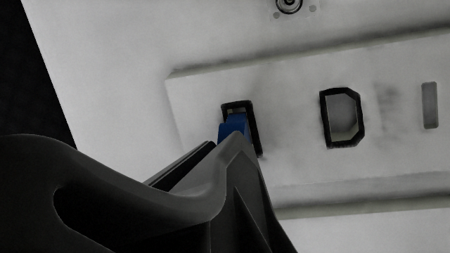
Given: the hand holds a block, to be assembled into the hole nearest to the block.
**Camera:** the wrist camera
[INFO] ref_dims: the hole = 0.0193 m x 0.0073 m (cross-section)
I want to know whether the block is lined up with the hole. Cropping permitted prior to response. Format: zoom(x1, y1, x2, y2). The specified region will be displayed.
zoom(190, 90, 290, 190)
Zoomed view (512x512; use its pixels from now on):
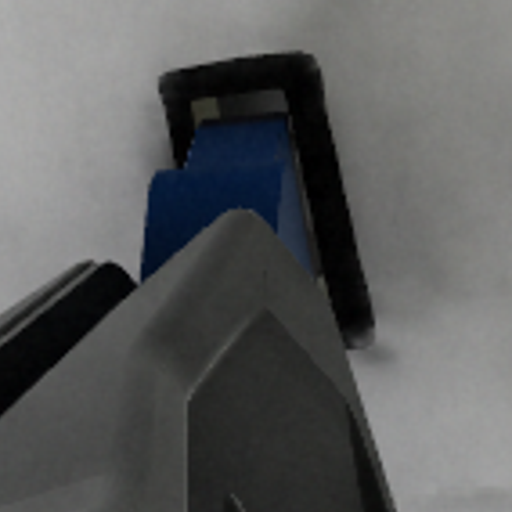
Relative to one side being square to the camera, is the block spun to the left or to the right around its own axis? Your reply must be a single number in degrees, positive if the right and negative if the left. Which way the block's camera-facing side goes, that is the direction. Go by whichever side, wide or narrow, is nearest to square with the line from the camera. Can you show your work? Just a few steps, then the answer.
Across its leading end, its midline runs from [221, 229] to [307, 222]
Square to the camera, that would run from [222, 214] to [306, 237]
So it's rolled about 23° to the left
So: -23
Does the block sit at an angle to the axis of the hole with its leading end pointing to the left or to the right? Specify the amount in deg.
2 degrees left
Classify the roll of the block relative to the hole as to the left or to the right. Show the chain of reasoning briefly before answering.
Across its leading end, its midline runs from [221, 229] to [307, 222]
Matched to the hole, that would run from [222, 231] to [306, 220]
So it's rolled about 3° to the right
So: Right
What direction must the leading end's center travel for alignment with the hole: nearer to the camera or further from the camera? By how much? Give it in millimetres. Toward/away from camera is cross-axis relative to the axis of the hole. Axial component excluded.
0.3 mm further
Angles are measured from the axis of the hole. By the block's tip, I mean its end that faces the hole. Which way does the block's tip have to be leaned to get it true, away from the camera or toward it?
Away
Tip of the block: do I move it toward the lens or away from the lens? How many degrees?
Away from the lens, 3°
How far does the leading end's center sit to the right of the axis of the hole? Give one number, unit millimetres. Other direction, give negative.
0.4
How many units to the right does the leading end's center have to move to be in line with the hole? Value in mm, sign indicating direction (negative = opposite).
-0.4
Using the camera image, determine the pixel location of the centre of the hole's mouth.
[262, 214]
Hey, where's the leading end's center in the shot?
[264, 226]
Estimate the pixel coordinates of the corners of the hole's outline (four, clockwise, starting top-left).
[186, 101], [284, 87], [335, 324], [240, 335]
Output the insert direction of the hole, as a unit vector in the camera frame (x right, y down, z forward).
[0.18, -0.41, 0.89]
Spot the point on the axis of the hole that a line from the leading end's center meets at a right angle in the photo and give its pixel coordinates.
[257, 227]
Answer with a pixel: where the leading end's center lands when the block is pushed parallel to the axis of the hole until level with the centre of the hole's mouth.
[268, 213]
